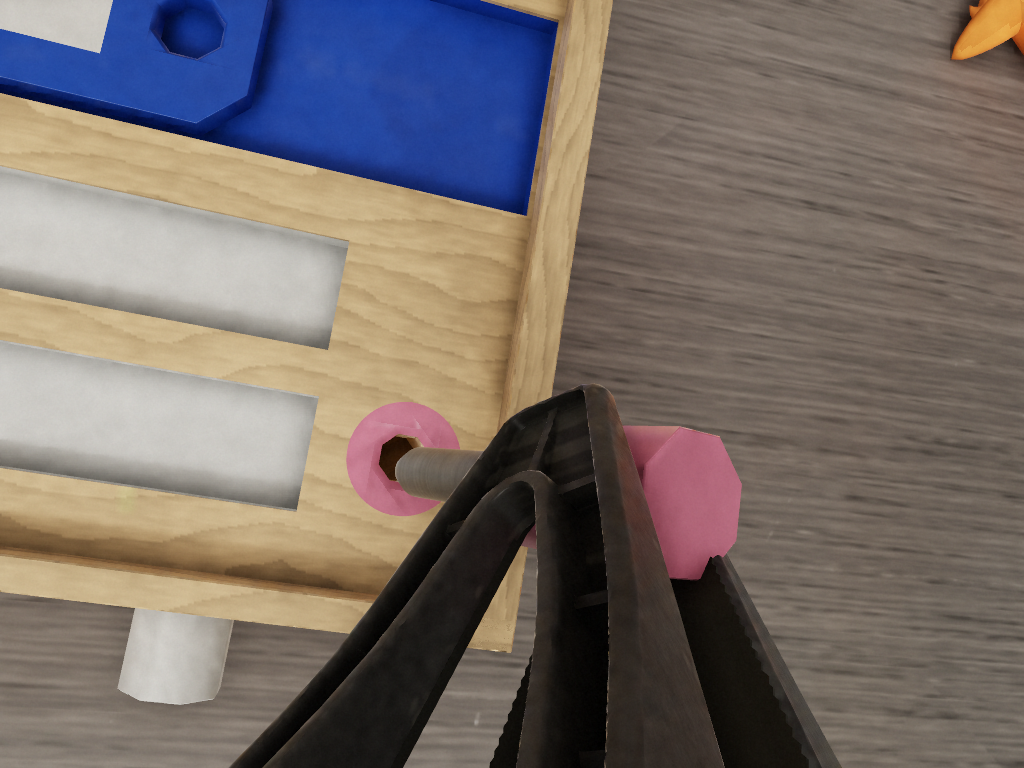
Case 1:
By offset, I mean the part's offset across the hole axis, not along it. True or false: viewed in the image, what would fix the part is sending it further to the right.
True
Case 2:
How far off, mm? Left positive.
1.1 mm
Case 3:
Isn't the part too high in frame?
No
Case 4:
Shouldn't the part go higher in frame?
Yes
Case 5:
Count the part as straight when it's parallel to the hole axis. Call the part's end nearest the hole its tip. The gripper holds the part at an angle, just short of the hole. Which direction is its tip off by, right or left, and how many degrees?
Left, 24 degrees
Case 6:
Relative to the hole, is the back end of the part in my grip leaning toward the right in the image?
Yes
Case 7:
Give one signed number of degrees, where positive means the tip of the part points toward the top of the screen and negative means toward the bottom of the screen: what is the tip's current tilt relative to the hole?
3
